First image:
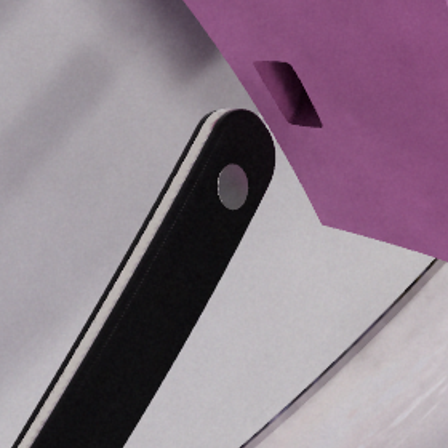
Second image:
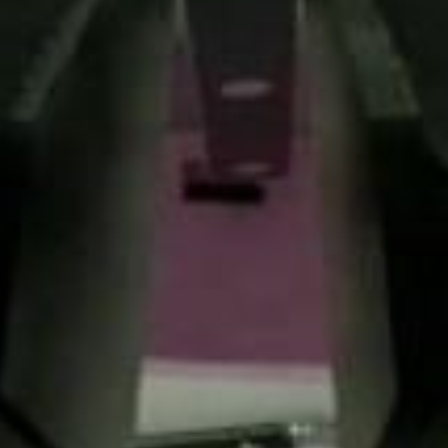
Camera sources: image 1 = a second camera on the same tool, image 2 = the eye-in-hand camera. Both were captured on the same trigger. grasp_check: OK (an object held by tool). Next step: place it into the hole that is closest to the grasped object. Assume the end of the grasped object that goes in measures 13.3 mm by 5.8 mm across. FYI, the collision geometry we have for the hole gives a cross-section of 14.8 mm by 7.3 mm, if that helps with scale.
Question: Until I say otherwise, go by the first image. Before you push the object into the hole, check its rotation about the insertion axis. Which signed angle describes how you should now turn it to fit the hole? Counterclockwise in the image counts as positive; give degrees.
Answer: -7°
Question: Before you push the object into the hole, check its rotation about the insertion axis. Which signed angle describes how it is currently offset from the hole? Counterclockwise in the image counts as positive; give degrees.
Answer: +7°
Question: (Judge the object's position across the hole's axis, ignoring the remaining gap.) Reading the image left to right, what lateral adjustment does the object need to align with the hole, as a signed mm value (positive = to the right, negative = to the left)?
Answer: +3.3 mm
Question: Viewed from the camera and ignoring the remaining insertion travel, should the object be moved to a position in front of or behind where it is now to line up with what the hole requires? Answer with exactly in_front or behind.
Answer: behind
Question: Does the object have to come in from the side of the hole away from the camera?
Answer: No
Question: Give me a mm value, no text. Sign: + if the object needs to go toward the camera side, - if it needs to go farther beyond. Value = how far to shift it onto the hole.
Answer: -3.4
